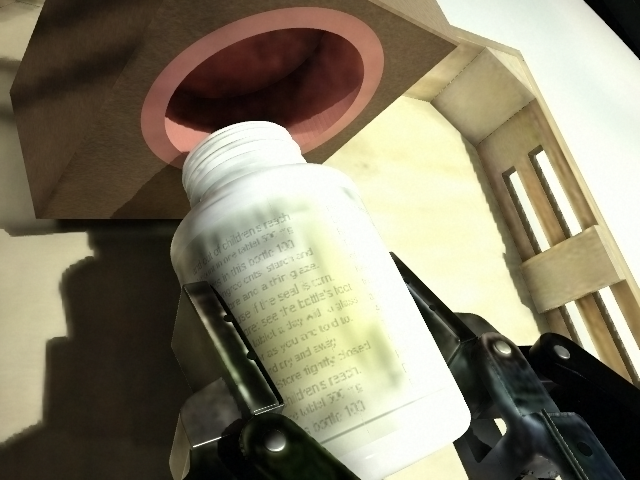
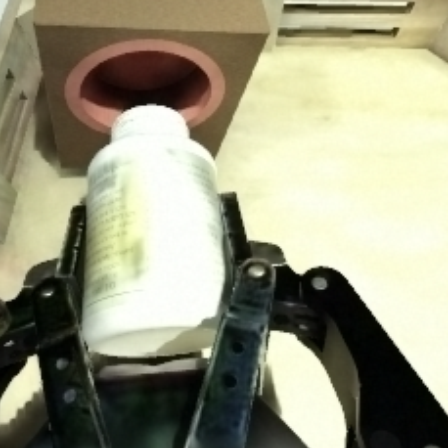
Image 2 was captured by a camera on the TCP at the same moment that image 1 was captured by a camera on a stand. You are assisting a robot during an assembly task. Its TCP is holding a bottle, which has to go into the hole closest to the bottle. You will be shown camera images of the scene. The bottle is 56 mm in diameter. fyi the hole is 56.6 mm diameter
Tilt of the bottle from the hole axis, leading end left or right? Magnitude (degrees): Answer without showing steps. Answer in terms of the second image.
0.6° right
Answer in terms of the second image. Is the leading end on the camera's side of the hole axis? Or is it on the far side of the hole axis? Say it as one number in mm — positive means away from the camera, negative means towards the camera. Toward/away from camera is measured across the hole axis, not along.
22
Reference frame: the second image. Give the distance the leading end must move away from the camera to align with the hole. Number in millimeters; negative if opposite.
-22
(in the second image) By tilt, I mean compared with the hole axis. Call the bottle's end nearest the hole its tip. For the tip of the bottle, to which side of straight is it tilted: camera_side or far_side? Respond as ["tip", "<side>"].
["tip", "far_side"]
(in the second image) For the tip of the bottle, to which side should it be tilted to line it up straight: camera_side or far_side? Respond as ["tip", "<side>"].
["tip", "camera_side"]
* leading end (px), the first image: (239,158)
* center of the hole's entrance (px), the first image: (268,107)
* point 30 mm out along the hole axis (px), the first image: (306,201)
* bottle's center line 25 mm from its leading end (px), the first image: (267,227)
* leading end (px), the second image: (149,128)
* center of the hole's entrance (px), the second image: (146,96)
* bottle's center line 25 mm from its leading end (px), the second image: (152,173)
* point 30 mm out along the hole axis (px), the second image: (150,157)
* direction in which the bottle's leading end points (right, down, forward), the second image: [-0.08, -0.82, 0.57]
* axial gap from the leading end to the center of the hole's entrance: 2 mm
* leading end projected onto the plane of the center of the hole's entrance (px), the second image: (149,124)
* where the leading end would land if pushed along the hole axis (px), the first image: (236,152)
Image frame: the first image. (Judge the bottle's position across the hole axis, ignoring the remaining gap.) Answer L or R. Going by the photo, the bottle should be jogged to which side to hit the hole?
R
